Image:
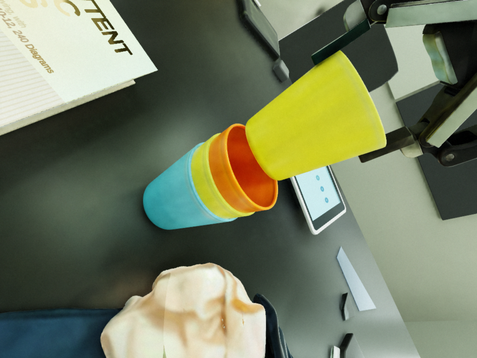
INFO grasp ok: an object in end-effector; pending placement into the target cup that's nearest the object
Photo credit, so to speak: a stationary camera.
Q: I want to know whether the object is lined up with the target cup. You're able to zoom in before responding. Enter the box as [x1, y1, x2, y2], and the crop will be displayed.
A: [150, 30, 410, 290]
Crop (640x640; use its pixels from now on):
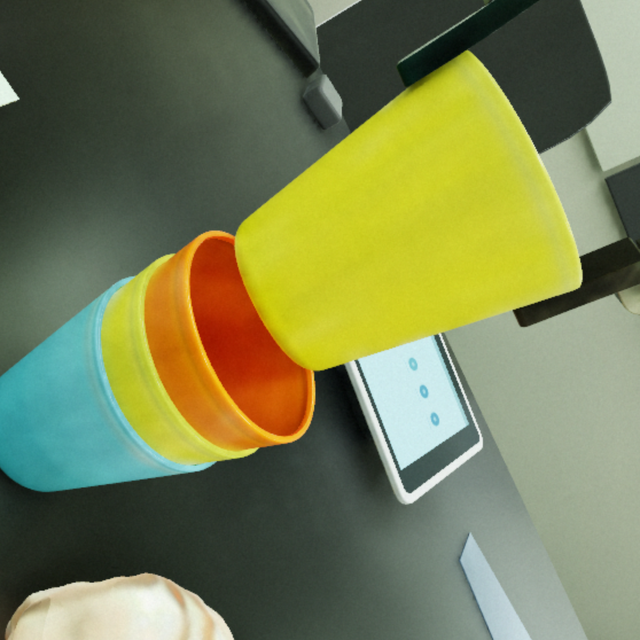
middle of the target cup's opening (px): (258, 333)
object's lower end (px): (272, 301)
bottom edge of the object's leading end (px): (306, 368)
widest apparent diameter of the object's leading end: 152 px
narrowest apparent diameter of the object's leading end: 38 px
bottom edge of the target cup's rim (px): (300, 430)
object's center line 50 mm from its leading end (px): (408, 228)
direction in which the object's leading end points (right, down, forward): [-0.83, 0.42, 0.37]
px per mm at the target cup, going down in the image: 2.9
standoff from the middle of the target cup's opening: 0.8 cm
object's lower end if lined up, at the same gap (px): (276, 325)
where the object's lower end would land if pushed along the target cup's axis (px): (253, 310)
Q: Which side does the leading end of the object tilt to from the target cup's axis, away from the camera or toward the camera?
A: toward
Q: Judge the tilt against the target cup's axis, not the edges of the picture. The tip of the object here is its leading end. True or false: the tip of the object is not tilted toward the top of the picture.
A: True
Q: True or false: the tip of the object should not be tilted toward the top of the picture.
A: False
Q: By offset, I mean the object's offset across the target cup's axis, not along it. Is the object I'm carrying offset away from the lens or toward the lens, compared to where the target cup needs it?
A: It's offset away from the lens.
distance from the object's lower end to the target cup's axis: 0.9 cm
